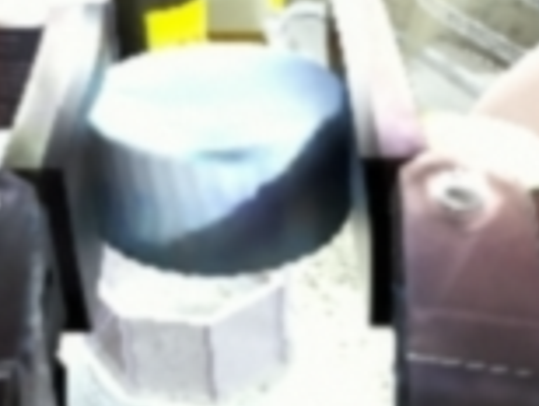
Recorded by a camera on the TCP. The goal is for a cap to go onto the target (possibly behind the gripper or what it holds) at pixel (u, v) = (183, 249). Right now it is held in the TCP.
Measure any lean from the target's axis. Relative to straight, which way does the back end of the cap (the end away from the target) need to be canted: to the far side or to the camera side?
Camera side
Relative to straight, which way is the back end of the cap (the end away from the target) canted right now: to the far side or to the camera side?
Far side
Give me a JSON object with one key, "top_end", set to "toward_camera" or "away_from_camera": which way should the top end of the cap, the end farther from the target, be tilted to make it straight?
{"top_end": "toward_camera"}
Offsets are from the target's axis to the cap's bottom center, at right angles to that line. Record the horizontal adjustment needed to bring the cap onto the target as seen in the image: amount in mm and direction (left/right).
5 mm left
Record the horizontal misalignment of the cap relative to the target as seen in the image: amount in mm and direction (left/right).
5 mm right
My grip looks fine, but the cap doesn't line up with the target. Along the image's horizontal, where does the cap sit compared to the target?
To the right of it.
